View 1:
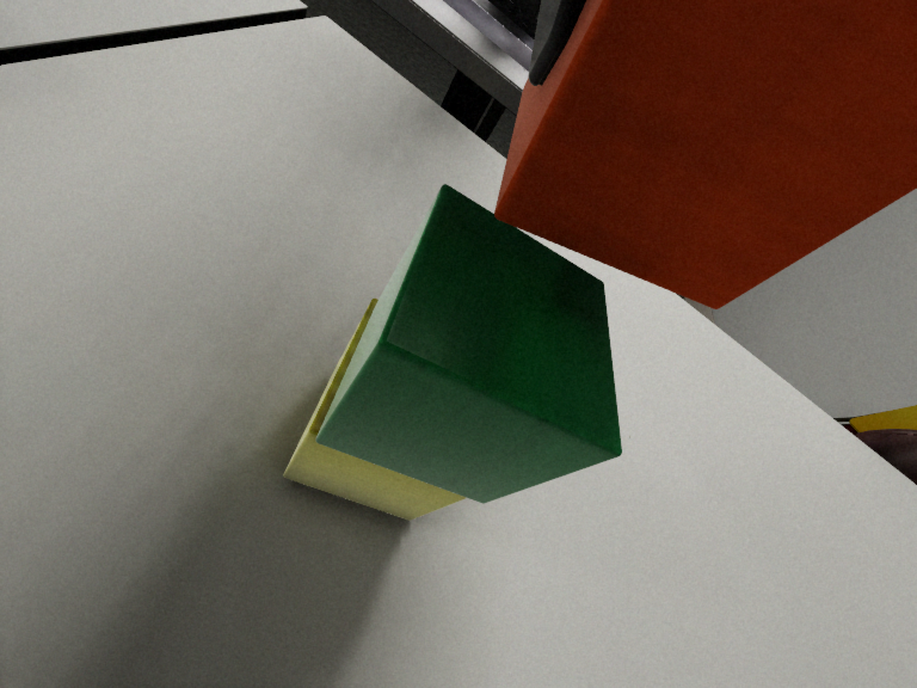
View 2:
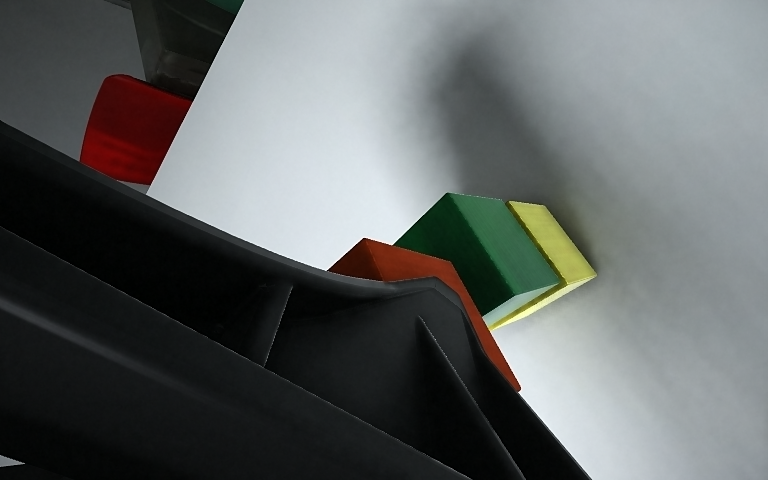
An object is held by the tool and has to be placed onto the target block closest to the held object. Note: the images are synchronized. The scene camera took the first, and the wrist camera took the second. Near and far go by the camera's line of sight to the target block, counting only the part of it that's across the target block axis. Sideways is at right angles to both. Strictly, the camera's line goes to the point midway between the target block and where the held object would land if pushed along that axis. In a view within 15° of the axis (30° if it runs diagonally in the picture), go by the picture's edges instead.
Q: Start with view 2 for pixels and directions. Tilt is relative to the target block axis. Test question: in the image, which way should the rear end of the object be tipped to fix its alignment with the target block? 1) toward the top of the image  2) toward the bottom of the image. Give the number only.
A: 2
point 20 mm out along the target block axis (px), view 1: [595, 236]
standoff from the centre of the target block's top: 18 mm
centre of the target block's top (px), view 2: [436, 273]
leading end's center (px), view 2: [430, 352]

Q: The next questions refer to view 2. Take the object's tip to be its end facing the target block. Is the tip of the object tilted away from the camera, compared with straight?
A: Yes

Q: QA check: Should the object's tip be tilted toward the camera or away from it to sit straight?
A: The tip should be tilted 7° toward the camera.

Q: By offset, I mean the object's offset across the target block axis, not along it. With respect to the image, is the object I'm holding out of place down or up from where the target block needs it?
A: down

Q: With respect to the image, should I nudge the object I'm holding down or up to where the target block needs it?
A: up
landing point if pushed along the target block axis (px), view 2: [456, 341]
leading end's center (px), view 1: [608, 190]
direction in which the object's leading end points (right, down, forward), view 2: [0.63, 0.18, 0.76]
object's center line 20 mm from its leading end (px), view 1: [678, 102]
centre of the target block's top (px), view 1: [524, 303]
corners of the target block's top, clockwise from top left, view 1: [443, 179], [606, 281], [626, 458], [376, 343]
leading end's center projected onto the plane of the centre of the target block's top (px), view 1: [556, 243]

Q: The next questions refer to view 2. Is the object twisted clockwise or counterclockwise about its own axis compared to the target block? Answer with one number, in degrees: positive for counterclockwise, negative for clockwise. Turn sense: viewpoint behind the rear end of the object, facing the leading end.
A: +1

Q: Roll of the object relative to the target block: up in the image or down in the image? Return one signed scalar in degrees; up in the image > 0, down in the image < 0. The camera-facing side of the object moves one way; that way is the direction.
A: +1

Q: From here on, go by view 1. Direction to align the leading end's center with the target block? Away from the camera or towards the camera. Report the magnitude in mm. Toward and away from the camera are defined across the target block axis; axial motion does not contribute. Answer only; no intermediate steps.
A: 29 mm towards

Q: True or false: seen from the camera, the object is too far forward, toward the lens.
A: False
